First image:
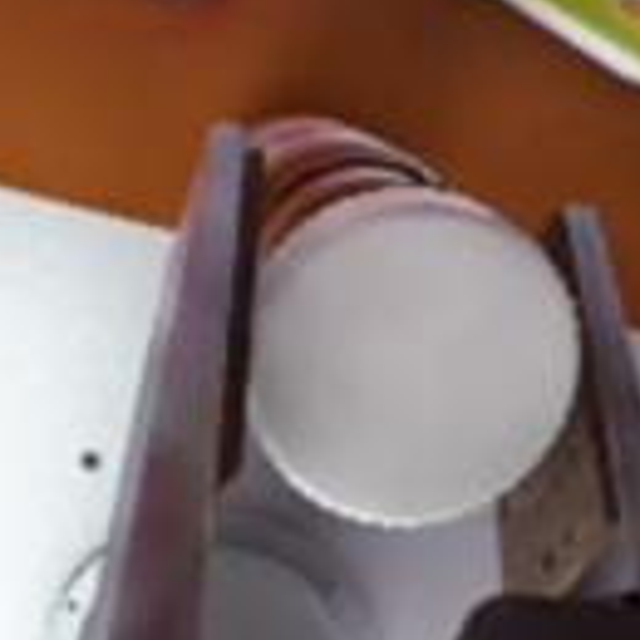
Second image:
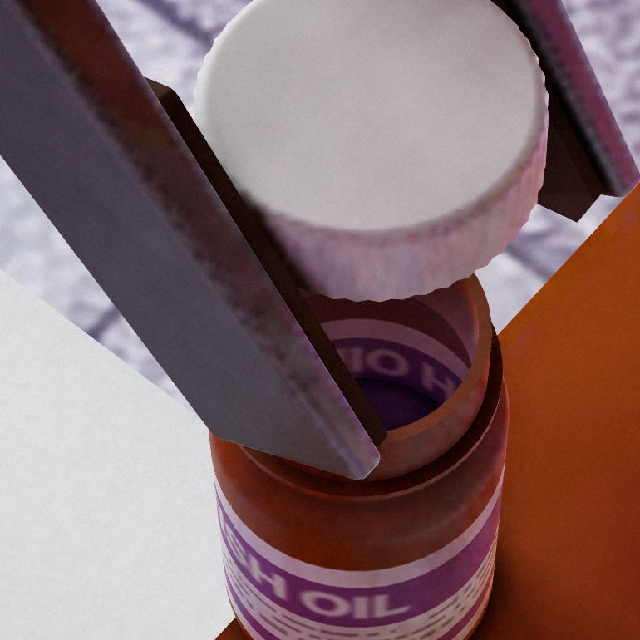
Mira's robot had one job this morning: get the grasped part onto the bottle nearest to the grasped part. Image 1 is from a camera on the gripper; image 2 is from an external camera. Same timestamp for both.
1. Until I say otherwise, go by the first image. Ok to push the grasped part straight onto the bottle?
Not yet. Shift the grasped part 3.7 mm right. Then guide it straight on.
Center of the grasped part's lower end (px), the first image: [398, 345]
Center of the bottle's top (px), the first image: [373, 288]
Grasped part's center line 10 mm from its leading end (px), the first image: [418, 371]
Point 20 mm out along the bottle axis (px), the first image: [408, 322]
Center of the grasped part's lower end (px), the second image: [372, 156]
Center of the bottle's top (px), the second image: [358, 327]
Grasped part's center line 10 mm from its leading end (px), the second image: [370, 99]
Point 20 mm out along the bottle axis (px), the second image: [357, 235]
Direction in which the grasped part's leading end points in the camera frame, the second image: [0.00, 0.54, 0.84]
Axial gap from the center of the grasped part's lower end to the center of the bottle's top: 30.5 mm
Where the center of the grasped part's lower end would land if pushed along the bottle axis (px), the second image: [371, 301]
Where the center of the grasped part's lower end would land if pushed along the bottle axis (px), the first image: [346, 289]
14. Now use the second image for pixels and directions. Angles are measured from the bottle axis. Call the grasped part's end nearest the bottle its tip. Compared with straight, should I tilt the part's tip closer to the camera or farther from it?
Farther from the camera.
